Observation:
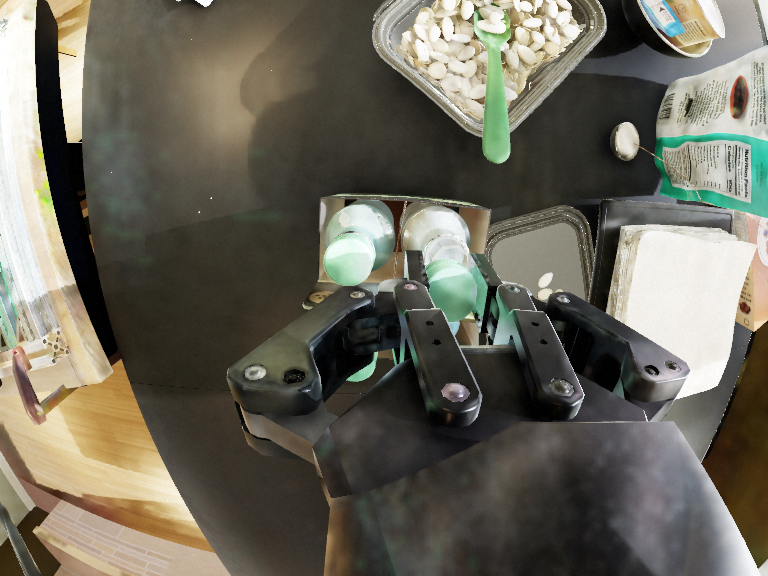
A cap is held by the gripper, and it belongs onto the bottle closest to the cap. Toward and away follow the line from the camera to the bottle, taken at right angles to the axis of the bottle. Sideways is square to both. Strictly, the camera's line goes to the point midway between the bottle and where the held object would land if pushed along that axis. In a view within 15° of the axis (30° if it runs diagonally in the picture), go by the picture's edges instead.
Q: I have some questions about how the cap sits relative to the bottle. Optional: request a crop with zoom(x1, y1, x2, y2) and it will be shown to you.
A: zoom(380, 220, 480, 320)
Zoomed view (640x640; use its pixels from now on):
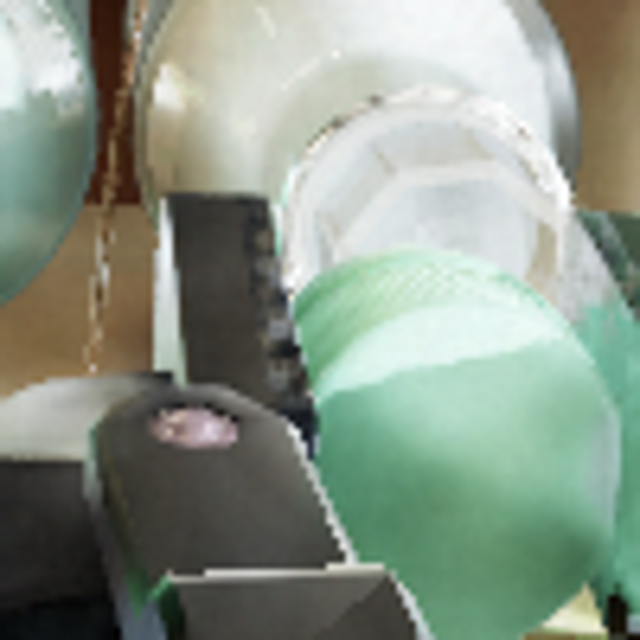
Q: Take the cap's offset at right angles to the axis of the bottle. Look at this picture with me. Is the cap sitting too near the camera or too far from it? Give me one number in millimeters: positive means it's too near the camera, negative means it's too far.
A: -1.8 mm
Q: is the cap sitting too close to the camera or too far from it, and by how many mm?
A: too far from the camera, 1.8 mm
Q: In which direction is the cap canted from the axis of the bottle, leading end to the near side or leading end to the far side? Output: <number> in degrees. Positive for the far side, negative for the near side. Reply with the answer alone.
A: 0.7
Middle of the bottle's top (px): [457, 284]
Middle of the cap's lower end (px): [406, 410]
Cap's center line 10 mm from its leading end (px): [429, 449]
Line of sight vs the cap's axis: 17.9 degrees
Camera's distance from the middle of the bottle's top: 18.6 cm
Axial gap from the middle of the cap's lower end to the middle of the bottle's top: 16.2 mm
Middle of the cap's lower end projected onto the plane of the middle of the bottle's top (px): [379, 351]
